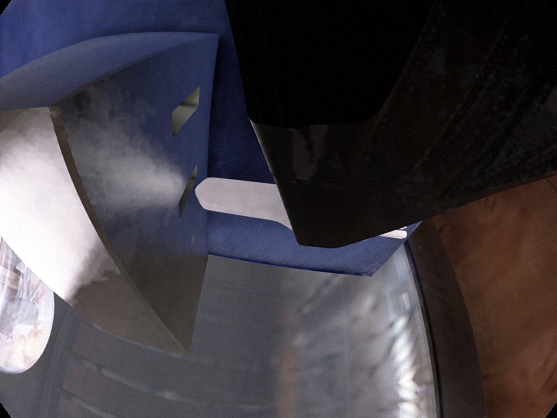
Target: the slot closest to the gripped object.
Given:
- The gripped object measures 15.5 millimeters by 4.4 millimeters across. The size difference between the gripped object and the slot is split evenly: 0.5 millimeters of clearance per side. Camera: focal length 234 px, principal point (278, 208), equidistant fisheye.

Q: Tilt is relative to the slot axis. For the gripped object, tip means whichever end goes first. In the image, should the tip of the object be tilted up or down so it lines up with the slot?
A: up
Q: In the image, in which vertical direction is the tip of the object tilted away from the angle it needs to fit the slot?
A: Down
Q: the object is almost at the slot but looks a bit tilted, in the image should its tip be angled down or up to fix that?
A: its tip should be angled up.
